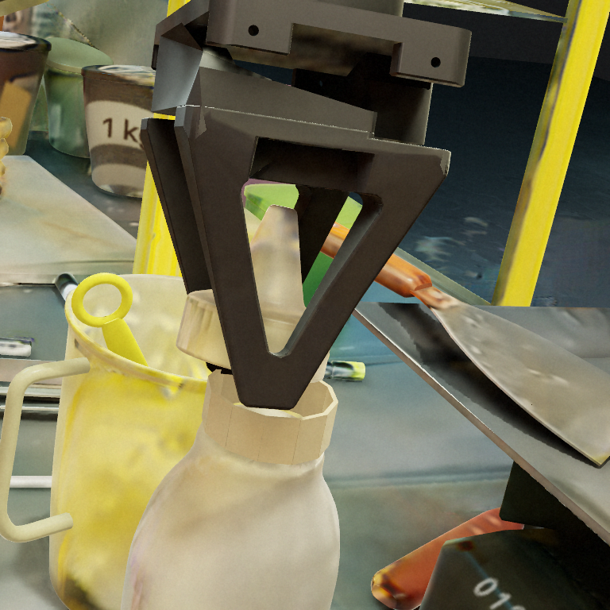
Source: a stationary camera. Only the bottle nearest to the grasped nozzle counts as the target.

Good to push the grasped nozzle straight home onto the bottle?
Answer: No. Tilt the grasped nozzle's upper end 17° towards the camera, pivoting on its leading end. Move the grasped nozzle 8.0 mm right and 10.8 mm away from the camera. Then push it straight on.
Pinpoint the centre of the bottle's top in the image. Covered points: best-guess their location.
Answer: (273, 389)
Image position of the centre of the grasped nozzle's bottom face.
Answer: (249, 365)
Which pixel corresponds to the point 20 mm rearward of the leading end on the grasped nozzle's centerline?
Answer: (262, 296)
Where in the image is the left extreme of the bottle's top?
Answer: (208, 377)
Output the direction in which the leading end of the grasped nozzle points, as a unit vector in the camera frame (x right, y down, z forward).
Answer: [-0.19, 0.98, 0.07]
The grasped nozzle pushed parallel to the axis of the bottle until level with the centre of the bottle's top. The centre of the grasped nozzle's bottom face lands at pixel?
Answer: (243, 399)
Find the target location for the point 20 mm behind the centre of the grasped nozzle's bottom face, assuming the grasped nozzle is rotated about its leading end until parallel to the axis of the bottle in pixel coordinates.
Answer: (260, 300)
